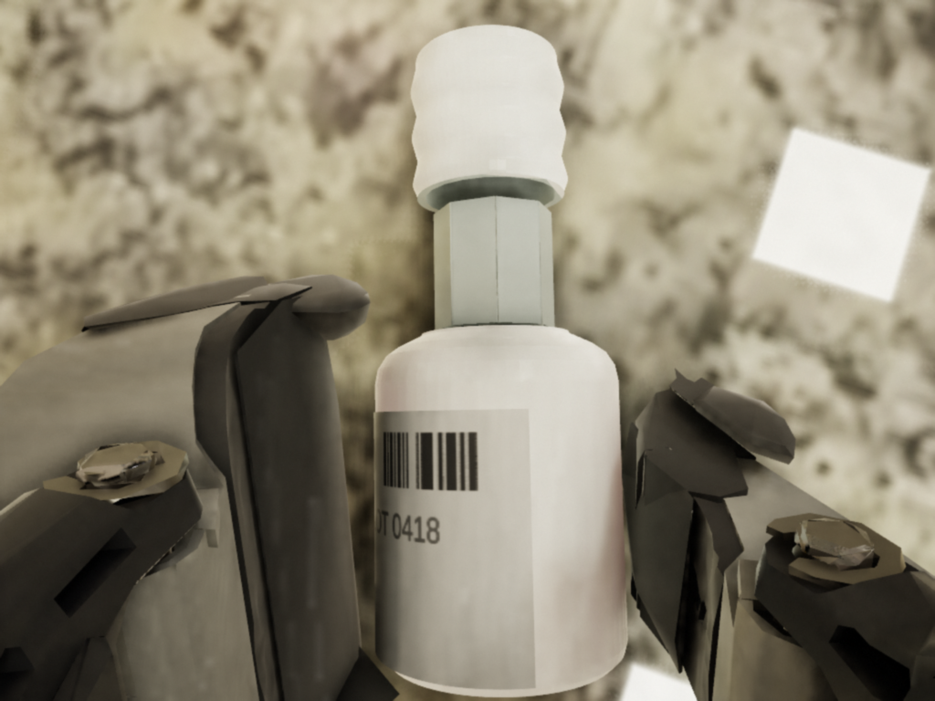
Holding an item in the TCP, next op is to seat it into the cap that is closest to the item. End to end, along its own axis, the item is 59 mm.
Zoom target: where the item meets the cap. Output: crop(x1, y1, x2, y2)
crop(140, 70, 690, 620)
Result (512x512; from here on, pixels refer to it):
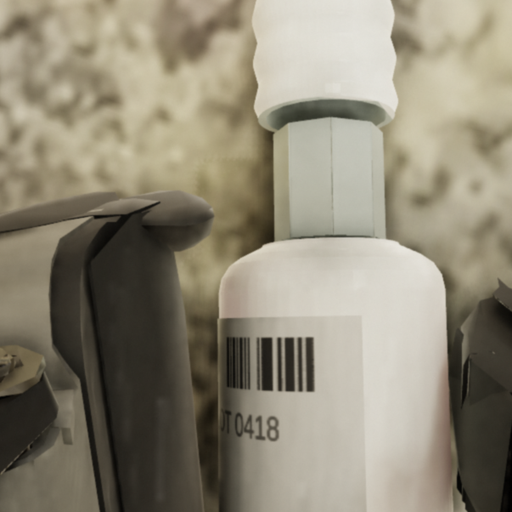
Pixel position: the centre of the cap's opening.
x=326, y=118
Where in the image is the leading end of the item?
x=328, y=133
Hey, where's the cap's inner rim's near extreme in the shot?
x=325, y=98
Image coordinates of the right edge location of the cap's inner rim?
x=387, y=116
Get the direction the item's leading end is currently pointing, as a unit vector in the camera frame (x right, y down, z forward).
[-0.02, -1.00, 0.09]
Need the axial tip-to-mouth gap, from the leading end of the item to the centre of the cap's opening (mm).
2 mm
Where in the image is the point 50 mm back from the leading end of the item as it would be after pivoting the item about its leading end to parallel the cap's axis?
x=339, y=480
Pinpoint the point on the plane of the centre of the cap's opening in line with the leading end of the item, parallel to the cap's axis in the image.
x=327, y=122
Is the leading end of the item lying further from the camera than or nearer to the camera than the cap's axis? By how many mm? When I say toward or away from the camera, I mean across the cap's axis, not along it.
further, 2 mm
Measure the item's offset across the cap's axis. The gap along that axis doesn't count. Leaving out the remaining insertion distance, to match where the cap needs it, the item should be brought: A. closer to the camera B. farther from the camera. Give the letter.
A
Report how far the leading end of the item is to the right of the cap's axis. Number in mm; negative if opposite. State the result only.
0
